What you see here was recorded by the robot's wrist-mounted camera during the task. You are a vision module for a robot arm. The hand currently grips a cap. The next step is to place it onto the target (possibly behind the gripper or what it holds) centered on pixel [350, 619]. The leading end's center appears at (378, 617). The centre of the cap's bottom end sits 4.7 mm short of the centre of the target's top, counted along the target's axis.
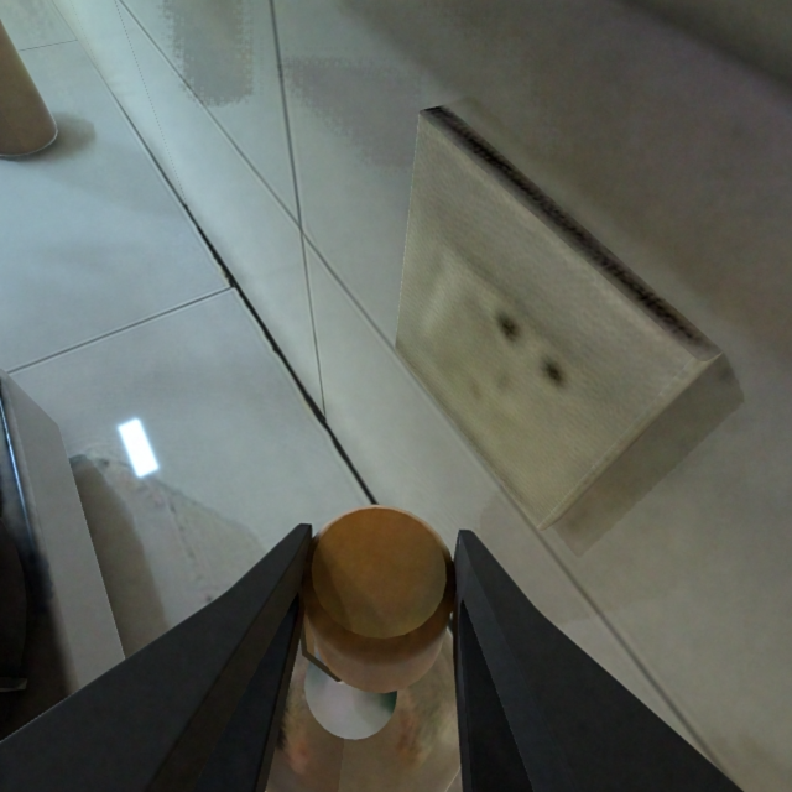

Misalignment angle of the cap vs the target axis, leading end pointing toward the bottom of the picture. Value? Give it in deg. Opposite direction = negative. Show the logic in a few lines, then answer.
Leading end at (378, 617)
20 mm back along its center line: (384, 584)
If it were straight, that would be at (381, 605)
The difference has a component of 21.1 px toward the top of the picture
At about 4.81 px/mm, that's 21.1 / 4.81 = 4.4 mm
Its tail end leans asin(4.4 / 20) = 13° that way, so its leading end points toward the bottom of the picture
=> 13
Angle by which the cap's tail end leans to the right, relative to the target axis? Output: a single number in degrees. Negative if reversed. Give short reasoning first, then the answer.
Leading end at (378, 617)
20 mm back along its center line: (384, 584)
If it were straight, that would be at (381, 605)
The difference has a component of 2.4 px to the right
At about 4.5 px/mm, that's 2.4 / 4.5 = 0.5 mm
Its tail end leans asin(0.5 / 20) = 1° that way, so its leading end points to the left
=> 1
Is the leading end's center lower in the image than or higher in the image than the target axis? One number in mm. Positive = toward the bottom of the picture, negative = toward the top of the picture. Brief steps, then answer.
Leading end at (378, 617), target at (350, 619)
Gap along the axis ≈ 4.7 mm
Pushed straight on, it lands at (378, 620)
Its miss has a component of 0.4 px toward the bottom of the picture
Scale that way ≈ 4.18 px/mm
Offset = 0.4 / 4.18 = 0.1 mm
=> 0.1
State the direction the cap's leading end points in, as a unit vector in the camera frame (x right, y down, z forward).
[-0.09, 0.70, 0.71]
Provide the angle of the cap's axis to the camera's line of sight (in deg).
20 deg
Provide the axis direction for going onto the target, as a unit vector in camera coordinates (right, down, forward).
[-0.06, 0.53, 0.85]
